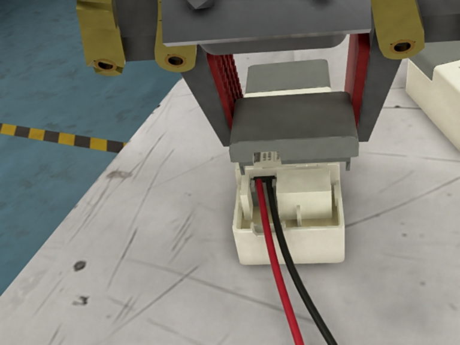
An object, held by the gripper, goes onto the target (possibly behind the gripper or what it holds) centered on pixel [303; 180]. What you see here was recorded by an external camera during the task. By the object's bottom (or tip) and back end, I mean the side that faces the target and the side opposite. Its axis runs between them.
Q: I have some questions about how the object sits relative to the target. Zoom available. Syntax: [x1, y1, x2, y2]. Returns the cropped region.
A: [200, 40, 380, 220]
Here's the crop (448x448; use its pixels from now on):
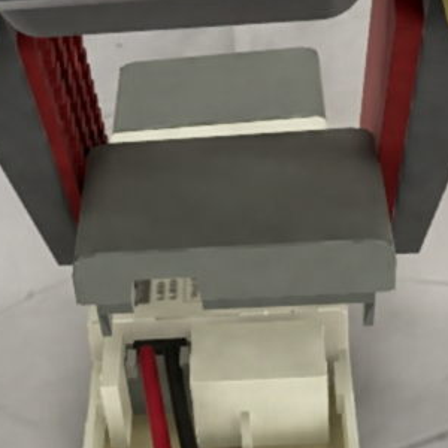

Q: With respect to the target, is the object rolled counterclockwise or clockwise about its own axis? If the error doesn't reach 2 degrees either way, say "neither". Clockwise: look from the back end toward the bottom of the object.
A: neither

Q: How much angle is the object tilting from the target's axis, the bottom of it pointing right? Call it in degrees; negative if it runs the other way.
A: -1

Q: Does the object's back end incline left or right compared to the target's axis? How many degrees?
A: 1 degree right

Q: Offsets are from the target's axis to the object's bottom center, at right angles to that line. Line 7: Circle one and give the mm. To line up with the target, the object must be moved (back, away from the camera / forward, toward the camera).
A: Back, away from the camera, 3.0 mm

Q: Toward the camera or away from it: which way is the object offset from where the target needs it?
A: Toward

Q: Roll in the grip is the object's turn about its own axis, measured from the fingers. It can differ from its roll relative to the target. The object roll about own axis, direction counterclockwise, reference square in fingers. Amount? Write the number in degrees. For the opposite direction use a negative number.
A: 1

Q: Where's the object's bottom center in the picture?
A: (235, 282)

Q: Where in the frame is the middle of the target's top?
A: (257, 350)

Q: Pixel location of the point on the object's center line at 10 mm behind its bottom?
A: (231, 225)

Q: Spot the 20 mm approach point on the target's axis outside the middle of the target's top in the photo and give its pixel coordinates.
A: (249, 244)

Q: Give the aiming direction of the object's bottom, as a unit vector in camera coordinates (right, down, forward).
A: [0.13, 0.74, 0.66]

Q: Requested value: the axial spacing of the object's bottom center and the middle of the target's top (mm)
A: 15.9

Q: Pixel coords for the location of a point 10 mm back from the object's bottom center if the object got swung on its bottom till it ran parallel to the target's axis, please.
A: (230, 225)

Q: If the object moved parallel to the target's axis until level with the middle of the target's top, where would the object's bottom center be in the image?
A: (242, 365)

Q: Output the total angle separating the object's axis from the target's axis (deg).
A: 1
